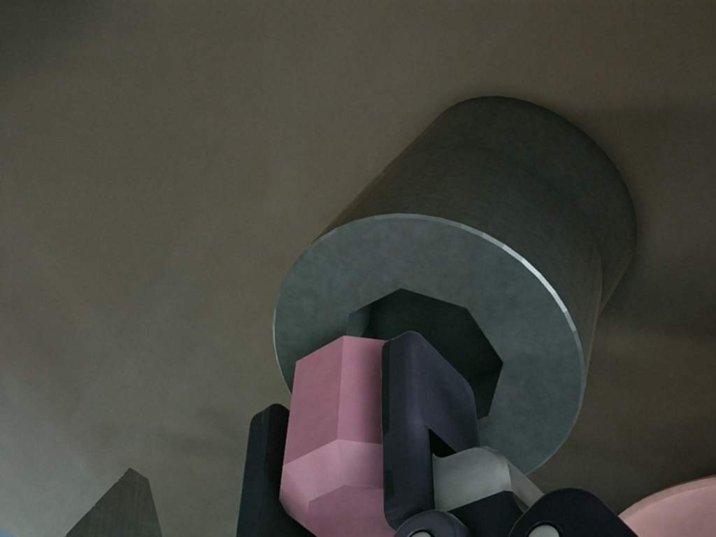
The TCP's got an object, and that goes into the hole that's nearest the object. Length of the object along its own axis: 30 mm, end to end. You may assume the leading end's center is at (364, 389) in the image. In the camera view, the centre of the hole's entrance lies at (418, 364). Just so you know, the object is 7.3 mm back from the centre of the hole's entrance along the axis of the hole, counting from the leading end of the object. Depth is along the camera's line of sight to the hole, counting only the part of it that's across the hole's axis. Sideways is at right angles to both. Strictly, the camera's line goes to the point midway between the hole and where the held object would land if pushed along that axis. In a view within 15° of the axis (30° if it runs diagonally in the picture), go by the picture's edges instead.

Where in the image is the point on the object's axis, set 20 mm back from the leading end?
(361, 471)
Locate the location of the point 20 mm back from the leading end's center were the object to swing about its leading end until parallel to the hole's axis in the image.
(327, 451)
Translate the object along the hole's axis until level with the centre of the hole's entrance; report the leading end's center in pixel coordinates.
(376, 369)
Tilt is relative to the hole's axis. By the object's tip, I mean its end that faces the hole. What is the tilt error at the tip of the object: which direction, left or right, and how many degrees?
Left, 21°
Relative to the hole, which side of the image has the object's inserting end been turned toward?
Left
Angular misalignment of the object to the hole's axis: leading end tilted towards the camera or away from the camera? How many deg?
4° towards
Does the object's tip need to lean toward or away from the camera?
It needs to lean away from the camera.
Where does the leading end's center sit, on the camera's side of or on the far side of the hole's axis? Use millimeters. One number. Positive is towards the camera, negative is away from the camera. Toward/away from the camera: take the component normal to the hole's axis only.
-6
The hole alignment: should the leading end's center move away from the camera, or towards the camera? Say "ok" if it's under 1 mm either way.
Towards
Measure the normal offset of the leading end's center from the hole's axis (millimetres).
9
